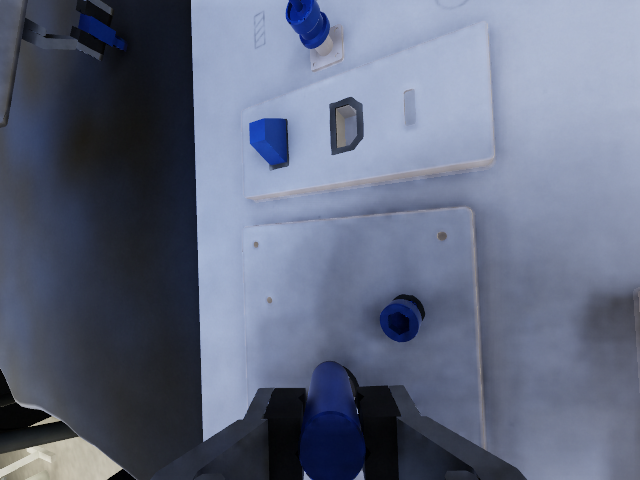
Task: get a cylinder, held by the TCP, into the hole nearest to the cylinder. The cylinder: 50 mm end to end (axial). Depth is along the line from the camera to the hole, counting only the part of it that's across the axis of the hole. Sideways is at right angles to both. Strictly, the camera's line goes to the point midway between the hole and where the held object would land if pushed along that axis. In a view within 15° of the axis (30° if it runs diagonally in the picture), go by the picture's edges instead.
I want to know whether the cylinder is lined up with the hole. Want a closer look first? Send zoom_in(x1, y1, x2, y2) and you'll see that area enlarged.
zoom_in(170, 280, 370, 480)
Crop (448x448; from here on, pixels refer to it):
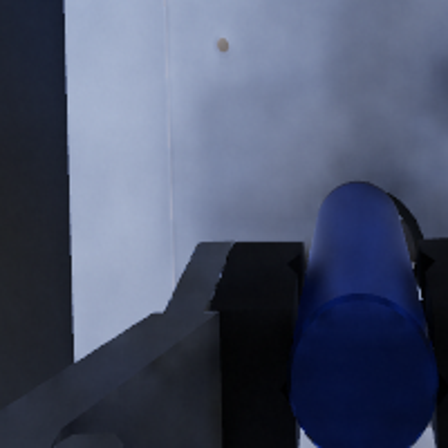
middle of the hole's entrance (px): (375, 242)
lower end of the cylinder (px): (358, 225)
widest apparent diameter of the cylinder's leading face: 92 px
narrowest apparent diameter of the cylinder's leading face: 84 px
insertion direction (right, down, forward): [0.46, 0.00, 0.89]
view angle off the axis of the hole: 37°
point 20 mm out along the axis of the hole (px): (328, 302)
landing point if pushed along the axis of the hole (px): (372, 209)
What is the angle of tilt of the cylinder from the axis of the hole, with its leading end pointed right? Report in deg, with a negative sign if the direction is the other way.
-13
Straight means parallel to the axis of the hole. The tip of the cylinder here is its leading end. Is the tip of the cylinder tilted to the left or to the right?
The tip is tilted to the left.
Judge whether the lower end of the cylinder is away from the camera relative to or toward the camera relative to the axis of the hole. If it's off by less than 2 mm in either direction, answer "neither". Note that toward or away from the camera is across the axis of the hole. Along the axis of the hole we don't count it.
toward
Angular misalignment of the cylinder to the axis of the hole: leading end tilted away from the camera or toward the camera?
away
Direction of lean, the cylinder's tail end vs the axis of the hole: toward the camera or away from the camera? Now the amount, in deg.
25° toward
